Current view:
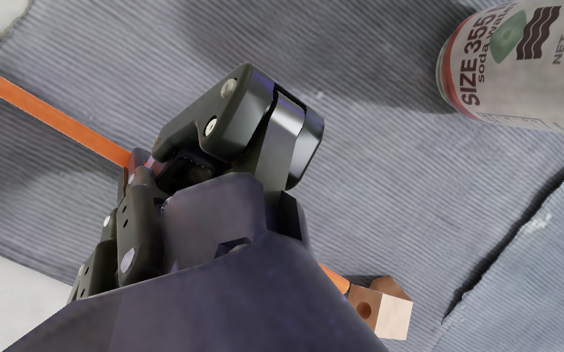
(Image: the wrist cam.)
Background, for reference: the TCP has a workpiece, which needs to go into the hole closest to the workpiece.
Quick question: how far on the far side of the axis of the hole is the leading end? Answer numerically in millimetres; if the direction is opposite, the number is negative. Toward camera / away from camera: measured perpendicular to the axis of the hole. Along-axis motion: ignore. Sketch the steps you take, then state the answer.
Leading end at (345, 287), hole at (363, 310)
Gap along the axis ≈ 15.1 mm
Pushed straight in, it lands at (359, 291)
Its miss has a component of 7.0 px further from the camera
Scale that way ≈ 1.57 px/mm
Offset = 7.0 / 1.57 = 4.5 mm
Answer: +4.5

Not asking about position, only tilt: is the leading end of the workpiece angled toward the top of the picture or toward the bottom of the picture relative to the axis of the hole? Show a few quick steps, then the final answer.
Leading end at (345, 287)
50 mm back along its center line: (269, 243)
If it were straight, that would be at (284, 271)
The difference has a component of 26.5 px toward the top of the picture
At about 2.08 px/mm, that's 26.5 / 2.08 = 12.7 mm
Its back end leans asin(12.7 / 50) = 15° that way, so its leading end points toward the bottom of the picture
Answer: Down

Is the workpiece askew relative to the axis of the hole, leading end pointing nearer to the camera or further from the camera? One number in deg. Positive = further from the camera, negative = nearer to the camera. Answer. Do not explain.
-27
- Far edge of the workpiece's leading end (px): (341, 287)
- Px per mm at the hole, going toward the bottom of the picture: 1.9
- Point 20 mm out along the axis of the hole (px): (343, 306)
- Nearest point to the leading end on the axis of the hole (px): (349, 307)
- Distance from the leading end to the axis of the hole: 10.8 mm
